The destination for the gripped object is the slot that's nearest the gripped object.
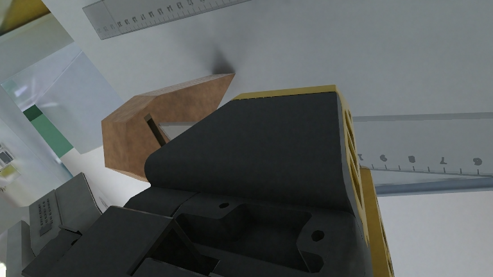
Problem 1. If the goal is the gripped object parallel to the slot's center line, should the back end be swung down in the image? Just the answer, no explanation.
Yes
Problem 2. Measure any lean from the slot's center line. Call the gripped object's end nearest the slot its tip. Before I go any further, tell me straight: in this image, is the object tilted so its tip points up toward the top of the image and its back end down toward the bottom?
No
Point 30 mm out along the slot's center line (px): (200, 146)
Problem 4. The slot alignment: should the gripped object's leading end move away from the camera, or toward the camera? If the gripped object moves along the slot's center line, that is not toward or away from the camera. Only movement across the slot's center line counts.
Toward
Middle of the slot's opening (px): (161, 141)
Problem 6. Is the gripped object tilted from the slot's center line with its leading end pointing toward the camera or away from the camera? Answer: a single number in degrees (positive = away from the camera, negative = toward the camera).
0
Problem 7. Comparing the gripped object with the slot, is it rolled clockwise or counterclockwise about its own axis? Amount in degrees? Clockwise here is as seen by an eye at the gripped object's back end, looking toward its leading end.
Counterclockwise, 8°
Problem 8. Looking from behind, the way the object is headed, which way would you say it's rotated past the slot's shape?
Counterclockwise.
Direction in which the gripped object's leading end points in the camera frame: [-0.79, -0.01, 0.61]
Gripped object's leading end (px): (171, 141)
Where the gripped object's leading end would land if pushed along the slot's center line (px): (170, 141)
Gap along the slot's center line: 0.6 mm
